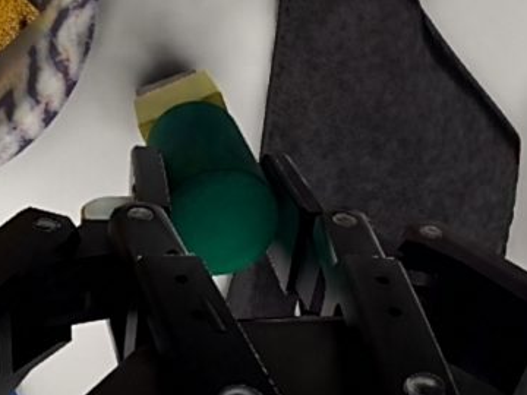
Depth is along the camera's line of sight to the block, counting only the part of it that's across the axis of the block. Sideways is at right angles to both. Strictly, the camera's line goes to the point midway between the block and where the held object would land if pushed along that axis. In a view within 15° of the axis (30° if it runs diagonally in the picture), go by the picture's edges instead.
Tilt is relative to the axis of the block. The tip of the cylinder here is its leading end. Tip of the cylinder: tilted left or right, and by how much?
Right by 4°
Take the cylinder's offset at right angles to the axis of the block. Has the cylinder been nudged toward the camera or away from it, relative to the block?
Toward it
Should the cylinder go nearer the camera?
No
